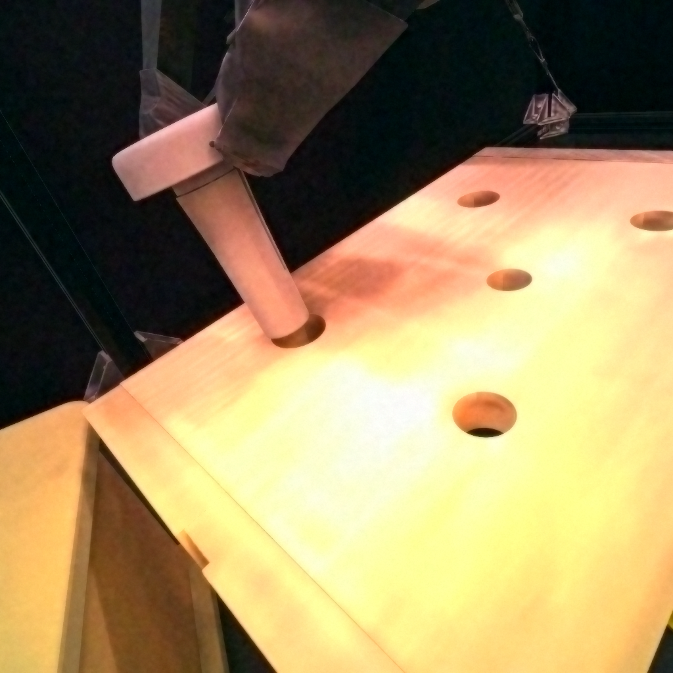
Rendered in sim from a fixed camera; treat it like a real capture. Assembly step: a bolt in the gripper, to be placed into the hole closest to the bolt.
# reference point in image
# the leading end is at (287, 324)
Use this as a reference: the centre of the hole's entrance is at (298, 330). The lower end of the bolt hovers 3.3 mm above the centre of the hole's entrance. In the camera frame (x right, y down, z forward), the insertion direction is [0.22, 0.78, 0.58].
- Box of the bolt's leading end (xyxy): [265, 310, 309, 339]

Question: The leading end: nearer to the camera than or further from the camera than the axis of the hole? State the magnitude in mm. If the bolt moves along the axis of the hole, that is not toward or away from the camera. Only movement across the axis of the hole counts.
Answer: 1 mm nearer

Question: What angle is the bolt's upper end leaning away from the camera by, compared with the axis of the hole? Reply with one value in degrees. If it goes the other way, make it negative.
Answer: 8

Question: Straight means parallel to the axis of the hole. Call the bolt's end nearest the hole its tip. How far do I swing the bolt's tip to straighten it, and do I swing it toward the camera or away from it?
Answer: 8°, away from the camera
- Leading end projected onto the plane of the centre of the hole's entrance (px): (291, 334)

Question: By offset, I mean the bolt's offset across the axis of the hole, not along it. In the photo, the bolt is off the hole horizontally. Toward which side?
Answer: The left side

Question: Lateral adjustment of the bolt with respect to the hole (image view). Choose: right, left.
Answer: Right
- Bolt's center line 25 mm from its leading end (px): (244, 246)

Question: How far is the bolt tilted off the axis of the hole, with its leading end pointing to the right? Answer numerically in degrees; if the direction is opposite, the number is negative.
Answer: 9
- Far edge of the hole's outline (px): (293, 316)
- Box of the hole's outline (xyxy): [270, 313, 325, 348]
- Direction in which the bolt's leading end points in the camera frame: [0.40, 0.79, 0.47]
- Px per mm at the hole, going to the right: 3.5
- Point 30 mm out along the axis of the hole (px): (265, 234)
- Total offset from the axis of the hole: 2 mm
